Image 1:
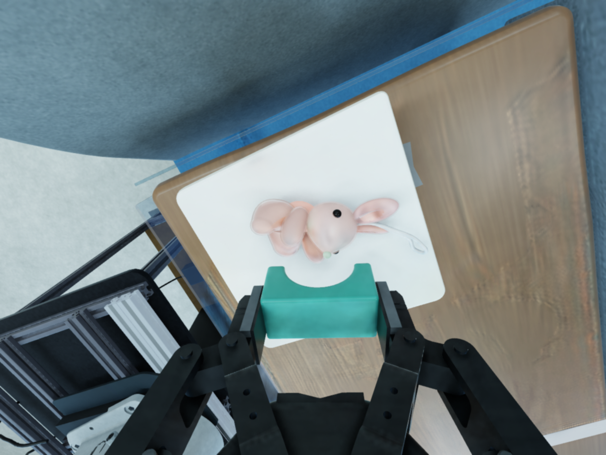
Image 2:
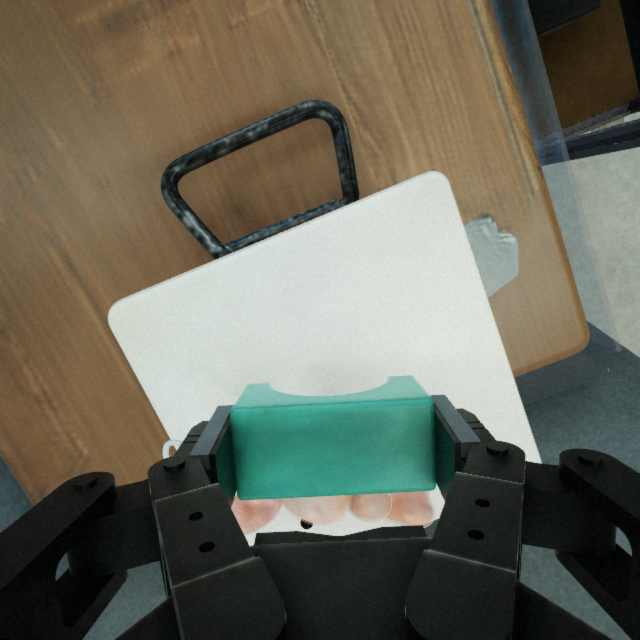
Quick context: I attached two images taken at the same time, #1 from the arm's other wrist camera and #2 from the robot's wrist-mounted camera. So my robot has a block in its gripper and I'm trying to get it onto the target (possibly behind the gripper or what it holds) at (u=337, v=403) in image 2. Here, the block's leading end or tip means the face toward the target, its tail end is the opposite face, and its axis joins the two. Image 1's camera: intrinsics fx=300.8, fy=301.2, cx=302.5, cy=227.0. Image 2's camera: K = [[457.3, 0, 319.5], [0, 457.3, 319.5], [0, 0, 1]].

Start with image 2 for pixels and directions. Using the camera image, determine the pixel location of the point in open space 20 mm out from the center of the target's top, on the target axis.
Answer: (339, 424)

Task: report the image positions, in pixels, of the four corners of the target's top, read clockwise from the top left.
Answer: (98, 310), (443, 163), (550, 486), (252, 593)

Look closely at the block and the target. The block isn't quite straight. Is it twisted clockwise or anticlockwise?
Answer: clockwise

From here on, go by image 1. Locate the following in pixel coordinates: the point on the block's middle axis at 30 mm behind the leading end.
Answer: (320, 320)

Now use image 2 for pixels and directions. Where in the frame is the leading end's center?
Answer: (331, 417)

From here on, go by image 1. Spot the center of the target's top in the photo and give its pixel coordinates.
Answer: (314, 246)

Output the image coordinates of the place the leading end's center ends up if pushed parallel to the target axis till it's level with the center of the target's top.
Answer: (319, 257)

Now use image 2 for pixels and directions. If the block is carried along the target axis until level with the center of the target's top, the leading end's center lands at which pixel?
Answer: (328, 384)

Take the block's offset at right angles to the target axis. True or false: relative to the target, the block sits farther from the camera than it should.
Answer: False

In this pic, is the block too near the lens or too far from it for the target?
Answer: Too near

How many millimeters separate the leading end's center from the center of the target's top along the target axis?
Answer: 32.0 mm

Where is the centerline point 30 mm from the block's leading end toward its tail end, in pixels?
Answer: (334, 451)

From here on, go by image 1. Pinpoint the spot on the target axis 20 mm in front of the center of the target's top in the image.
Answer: (314, 260)

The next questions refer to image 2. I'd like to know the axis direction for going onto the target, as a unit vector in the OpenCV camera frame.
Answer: [-0.01, -0.23, 0.97]

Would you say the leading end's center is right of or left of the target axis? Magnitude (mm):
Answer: Left, 2.7 mm

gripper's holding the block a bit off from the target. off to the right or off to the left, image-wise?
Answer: to the left

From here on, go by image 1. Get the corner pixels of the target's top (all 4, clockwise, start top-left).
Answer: (166, 188), (386, 89), (448, 298), (266, 351)

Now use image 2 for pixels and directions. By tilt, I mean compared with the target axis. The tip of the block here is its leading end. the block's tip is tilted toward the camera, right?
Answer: no

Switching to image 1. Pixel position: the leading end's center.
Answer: (319, 282)

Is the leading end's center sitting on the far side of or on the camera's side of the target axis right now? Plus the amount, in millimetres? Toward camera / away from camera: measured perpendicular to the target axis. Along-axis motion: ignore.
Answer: Far side, 8.5 mm
